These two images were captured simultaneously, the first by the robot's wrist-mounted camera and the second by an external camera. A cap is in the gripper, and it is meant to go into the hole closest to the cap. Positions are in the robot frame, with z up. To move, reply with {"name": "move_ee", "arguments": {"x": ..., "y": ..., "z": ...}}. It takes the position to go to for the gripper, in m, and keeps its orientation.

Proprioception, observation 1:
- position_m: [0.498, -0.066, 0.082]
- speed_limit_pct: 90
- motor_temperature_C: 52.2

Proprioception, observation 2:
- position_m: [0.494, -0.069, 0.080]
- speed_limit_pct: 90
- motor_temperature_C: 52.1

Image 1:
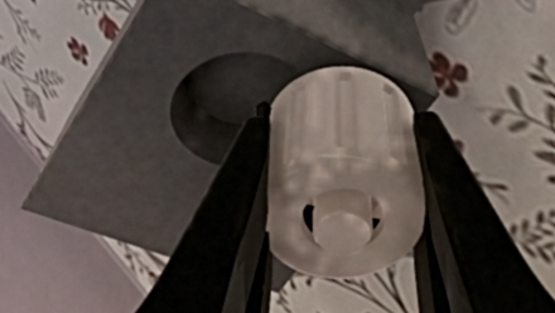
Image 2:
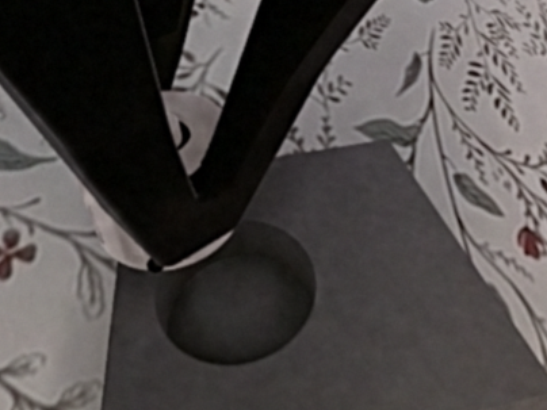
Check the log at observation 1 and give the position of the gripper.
[0.498, -0.066, 0.082]
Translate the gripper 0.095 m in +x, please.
{"name": "move_ee", "arguments": {"x": 0.589, "y": -0.069, "z": 0.080}}
